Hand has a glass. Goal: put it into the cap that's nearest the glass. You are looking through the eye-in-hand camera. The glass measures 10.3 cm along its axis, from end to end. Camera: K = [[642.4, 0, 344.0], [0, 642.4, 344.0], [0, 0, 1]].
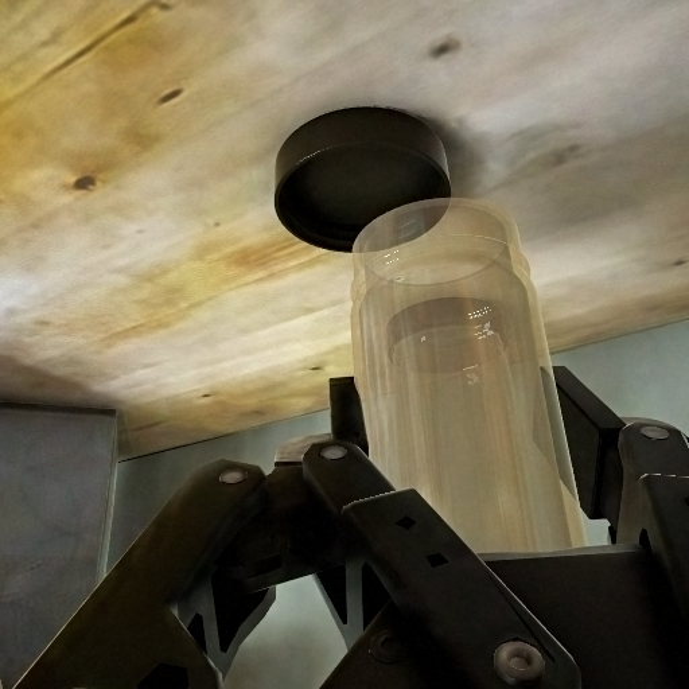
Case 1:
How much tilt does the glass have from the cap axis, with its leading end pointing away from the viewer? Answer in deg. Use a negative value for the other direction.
-1
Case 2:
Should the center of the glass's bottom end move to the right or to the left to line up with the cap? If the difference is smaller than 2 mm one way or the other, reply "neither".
Left
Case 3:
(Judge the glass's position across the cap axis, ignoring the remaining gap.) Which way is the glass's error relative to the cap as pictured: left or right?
Right
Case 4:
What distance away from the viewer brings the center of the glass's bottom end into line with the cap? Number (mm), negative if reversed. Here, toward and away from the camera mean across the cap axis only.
-3
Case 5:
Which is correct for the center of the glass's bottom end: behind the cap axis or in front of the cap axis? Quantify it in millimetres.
3 mm behind
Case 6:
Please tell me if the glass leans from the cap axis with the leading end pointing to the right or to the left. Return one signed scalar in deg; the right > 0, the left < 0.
-1
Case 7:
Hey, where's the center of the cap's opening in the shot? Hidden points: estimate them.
(362, 204)
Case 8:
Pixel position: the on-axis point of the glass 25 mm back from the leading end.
(444, 331)
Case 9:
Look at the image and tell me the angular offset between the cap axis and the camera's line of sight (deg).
53
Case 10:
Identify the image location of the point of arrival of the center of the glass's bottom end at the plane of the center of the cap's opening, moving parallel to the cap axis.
(428, 202)
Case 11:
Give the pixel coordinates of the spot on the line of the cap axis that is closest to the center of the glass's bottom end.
(365, 250)
